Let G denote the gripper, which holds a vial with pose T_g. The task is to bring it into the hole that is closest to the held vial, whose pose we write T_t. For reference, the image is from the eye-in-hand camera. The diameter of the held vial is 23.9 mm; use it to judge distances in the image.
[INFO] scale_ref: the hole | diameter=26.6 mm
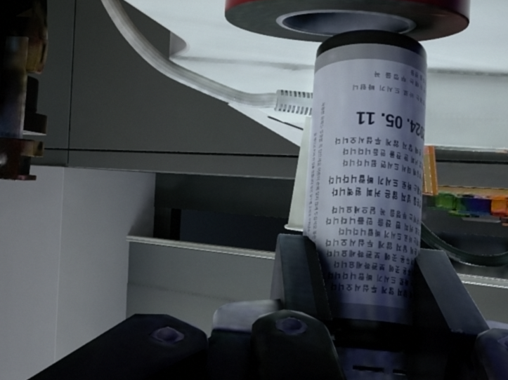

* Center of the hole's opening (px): (345, 24)
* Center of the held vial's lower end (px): (371, 49)
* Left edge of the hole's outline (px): (282, 22)
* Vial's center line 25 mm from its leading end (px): (365, 161)
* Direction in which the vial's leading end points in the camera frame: [0.08, -0.98, 0.20]
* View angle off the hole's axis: 79.5°
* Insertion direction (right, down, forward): [0.06, -1.00, -0.05]
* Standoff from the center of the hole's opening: 5 mm
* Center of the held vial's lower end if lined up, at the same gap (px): (344, 47)
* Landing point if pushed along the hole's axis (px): (372, 26)
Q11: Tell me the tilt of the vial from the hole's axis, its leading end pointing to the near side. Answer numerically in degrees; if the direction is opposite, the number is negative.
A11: -14.5
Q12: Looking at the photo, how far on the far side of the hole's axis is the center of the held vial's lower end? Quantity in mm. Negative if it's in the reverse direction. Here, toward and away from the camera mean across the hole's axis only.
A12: 1
